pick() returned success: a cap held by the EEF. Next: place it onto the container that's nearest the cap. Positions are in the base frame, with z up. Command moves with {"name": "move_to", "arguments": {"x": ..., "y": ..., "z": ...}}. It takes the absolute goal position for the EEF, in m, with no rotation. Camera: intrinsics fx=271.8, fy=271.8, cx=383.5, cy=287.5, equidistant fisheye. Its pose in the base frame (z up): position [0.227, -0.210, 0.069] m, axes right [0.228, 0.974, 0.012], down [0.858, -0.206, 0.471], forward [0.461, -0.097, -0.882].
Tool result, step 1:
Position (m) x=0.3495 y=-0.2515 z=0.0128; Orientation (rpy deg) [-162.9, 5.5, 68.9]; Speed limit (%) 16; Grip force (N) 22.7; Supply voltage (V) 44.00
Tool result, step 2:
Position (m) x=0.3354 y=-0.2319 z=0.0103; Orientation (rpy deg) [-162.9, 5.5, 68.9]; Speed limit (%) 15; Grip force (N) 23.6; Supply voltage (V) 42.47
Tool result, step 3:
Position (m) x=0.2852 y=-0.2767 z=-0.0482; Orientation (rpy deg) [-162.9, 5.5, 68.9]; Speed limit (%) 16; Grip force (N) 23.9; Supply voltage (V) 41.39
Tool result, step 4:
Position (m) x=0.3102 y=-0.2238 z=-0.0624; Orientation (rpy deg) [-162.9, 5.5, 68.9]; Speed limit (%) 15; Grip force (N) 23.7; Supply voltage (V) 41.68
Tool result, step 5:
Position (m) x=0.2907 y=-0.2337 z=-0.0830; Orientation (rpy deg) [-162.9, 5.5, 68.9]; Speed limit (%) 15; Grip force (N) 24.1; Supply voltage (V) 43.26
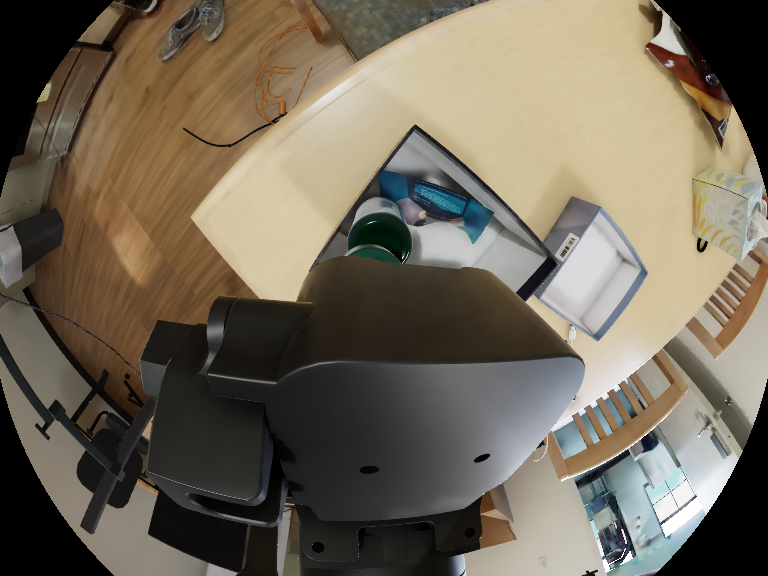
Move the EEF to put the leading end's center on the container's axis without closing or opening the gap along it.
{"name": "move_to", "arguments": {"x": 0.2884, "y": -0.2262, "z": -0.0830}}
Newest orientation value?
[-162.9, 5.5, 68.9]
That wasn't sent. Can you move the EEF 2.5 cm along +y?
{"name": "move_to", "arguments": {"x": 0.2907, "y": -0.2087, "z": -0.0830}}
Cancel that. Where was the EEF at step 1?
x=0.3495 y=-0.2515 z=0.0128
